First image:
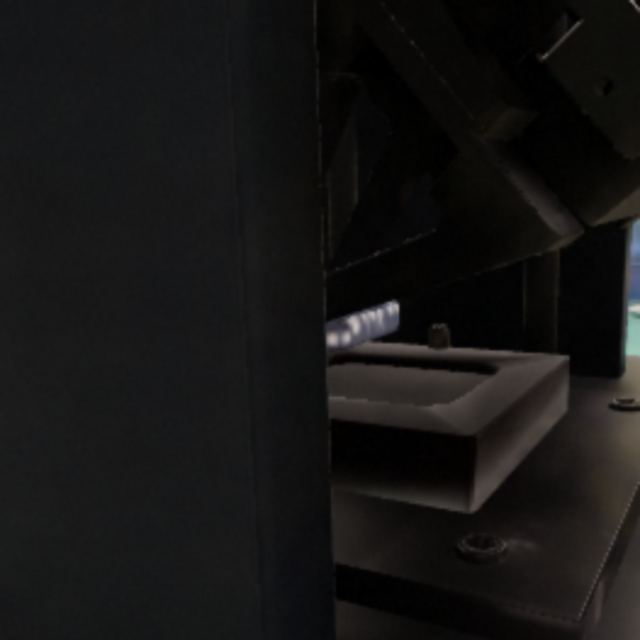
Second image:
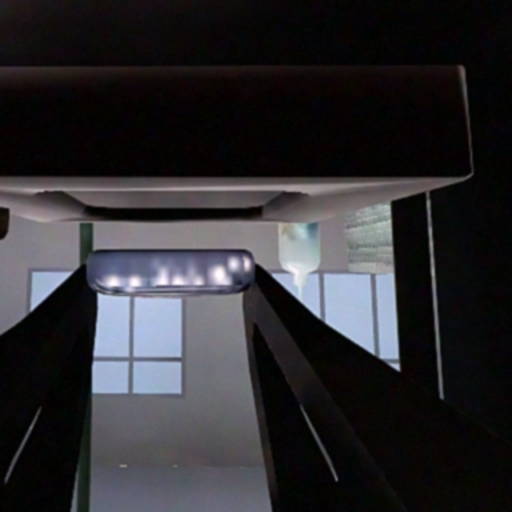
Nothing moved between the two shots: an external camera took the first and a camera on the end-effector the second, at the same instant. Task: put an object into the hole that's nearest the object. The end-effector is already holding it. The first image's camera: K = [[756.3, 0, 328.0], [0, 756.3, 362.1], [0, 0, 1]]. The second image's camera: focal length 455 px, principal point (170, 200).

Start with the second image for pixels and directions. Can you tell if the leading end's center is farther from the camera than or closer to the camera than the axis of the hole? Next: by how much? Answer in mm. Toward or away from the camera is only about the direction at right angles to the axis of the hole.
Farther, 23.6 mm
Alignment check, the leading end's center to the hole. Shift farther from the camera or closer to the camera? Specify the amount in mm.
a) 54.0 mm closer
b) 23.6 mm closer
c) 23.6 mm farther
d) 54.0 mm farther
b
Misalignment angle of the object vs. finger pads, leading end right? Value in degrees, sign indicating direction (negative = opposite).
0
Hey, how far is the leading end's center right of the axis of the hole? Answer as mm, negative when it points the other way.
-0.9
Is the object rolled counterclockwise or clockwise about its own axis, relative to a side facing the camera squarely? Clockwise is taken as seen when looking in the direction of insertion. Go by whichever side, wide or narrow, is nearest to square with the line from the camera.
Clockwise
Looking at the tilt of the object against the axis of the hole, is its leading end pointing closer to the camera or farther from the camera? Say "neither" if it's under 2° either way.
neither
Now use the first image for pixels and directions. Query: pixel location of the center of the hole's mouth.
(381, 374)
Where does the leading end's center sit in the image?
(303, 335)
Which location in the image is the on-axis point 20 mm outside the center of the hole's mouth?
(380, 295)
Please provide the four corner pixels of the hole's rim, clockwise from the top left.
(242, 386), (337, 350), (510, 363), (443, 408)
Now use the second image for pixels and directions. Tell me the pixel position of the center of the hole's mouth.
(172, 208)
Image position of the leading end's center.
(169, 250)
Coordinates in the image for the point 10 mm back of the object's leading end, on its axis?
(169, 289)
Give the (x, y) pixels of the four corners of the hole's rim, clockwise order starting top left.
(18, 190), (324, 191), (263, 219), (86, 219)
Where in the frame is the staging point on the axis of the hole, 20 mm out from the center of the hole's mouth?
(172, 305)
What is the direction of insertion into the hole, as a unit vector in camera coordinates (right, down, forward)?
[0.01, -0.99, 0.13]
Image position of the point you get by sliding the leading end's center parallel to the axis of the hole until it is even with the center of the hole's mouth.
(169, 218)
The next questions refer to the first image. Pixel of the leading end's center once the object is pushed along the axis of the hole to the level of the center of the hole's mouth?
(304, 366)
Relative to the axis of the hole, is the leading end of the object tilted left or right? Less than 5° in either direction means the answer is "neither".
neither
